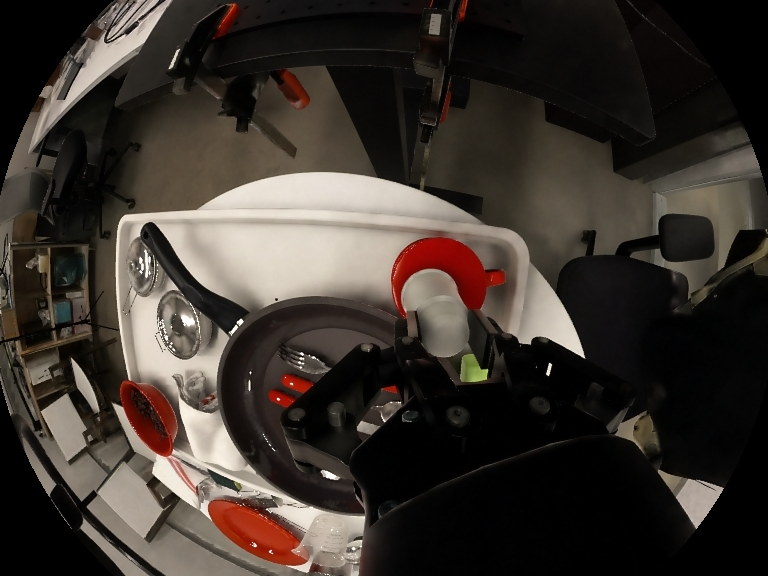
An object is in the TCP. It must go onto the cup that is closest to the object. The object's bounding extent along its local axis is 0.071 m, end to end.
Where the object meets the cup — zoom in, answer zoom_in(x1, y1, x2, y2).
zoom_in(330, 220, 520, 410)
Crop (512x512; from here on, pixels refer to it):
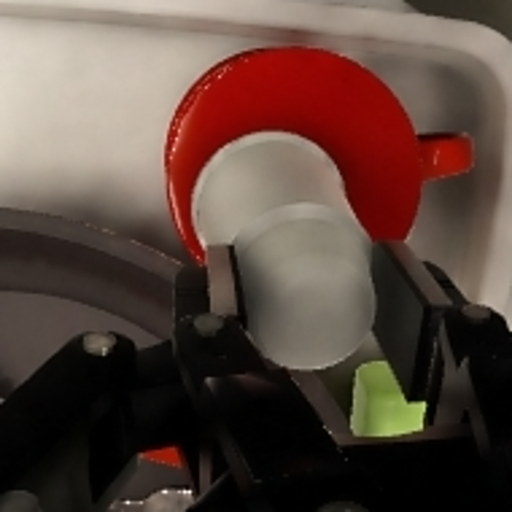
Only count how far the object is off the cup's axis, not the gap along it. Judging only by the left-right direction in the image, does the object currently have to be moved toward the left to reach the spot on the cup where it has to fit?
No
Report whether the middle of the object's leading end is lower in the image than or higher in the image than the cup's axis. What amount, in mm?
lower, 8 mm
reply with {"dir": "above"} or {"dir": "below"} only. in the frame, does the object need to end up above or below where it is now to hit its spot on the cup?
{"dir": "above"}
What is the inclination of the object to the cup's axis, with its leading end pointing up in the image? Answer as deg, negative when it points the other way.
12.3
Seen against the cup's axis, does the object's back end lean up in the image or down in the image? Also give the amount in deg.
down, 12.3 deg
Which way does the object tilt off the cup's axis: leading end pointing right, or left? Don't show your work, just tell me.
left
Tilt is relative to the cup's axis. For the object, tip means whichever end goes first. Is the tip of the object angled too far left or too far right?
Too far left
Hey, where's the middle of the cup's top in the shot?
(296, 178)
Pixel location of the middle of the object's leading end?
(268, 206)
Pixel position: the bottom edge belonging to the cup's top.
(292, 306)
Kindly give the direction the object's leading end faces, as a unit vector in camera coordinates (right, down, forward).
[0.01, -0.31, 0.95]
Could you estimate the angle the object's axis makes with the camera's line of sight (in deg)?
21.9 deg
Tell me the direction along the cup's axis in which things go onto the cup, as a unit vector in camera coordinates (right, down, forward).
[0.10, -0.11, 0.99]
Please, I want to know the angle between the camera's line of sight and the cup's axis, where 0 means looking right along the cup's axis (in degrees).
8.2 deg
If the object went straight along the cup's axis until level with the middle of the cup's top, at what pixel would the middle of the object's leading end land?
(267, 203)
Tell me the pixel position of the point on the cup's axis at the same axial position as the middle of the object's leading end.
(298, 180)
